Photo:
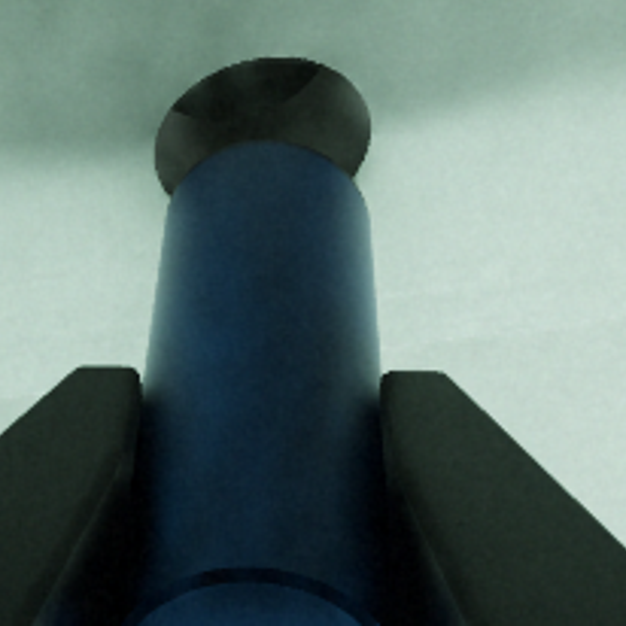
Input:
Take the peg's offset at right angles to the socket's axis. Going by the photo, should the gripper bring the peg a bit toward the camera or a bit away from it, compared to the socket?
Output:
A bit toward the camera, 3.9 mm.
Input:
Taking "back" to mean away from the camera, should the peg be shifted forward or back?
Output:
forward
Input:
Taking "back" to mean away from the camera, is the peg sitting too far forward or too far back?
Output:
too far back
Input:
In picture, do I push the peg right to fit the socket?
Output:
Yes
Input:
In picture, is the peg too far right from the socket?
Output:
No
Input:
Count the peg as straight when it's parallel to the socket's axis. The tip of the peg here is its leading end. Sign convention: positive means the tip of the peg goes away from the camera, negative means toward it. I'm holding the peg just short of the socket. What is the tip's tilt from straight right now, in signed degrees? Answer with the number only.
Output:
16.3
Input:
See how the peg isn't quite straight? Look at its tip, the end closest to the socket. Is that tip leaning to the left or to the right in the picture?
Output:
Right
